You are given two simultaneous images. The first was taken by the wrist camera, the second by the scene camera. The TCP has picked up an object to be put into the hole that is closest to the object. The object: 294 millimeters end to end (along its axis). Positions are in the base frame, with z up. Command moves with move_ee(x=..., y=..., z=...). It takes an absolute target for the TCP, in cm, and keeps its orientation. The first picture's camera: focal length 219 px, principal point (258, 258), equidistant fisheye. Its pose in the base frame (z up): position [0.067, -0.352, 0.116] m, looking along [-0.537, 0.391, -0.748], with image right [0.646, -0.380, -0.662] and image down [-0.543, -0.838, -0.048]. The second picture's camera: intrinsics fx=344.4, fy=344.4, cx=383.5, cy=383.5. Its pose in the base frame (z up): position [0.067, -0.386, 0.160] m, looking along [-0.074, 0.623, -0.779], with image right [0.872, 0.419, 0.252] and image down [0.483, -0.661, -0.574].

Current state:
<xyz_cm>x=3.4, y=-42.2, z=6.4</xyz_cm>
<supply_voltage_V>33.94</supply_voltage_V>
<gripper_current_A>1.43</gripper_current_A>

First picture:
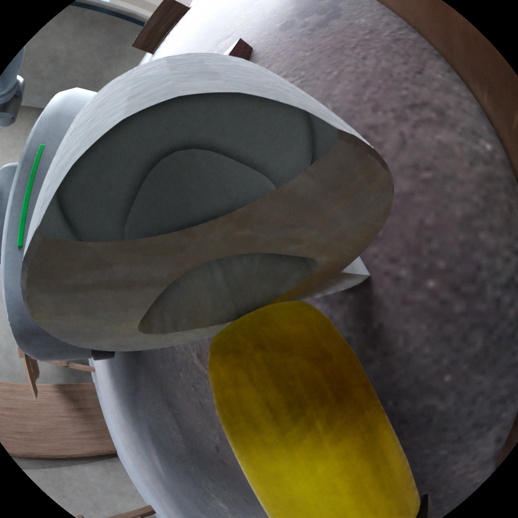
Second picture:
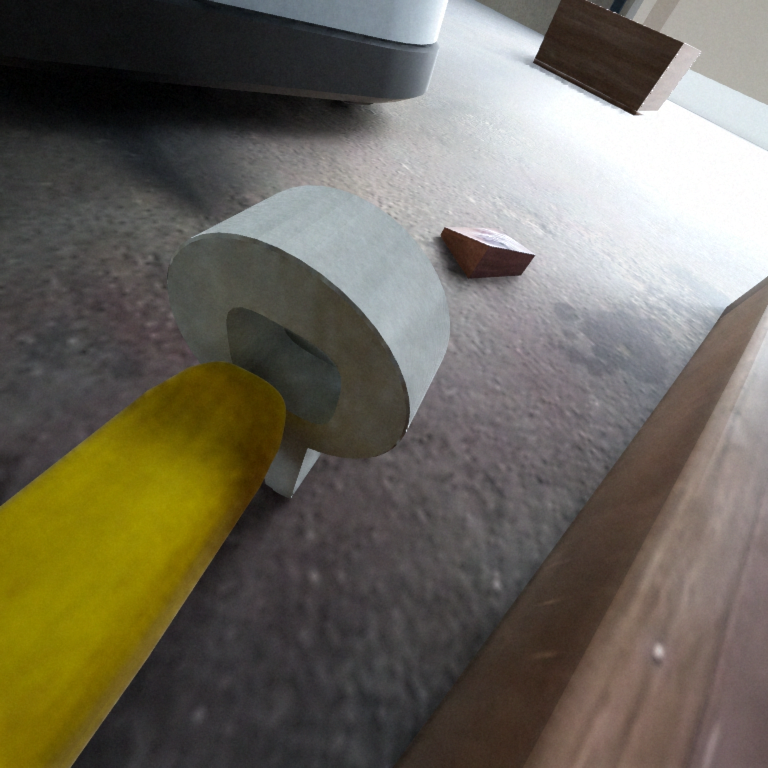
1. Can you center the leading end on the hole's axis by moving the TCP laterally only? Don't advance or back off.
move_ee(x=4.2, y=-42.2, z=7.8)
